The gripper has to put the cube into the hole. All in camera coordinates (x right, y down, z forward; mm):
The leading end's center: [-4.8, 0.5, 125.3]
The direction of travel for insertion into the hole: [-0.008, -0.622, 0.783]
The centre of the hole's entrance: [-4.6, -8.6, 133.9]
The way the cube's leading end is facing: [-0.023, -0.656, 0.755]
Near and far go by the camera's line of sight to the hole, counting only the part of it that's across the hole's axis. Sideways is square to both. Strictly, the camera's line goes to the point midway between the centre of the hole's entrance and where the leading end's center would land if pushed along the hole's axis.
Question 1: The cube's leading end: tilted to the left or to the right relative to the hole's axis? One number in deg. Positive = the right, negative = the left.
-1
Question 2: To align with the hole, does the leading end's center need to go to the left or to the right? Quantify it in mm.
Right, 0.2 mm
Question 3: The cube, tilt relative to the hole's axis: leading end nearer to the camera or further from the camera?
Nearer
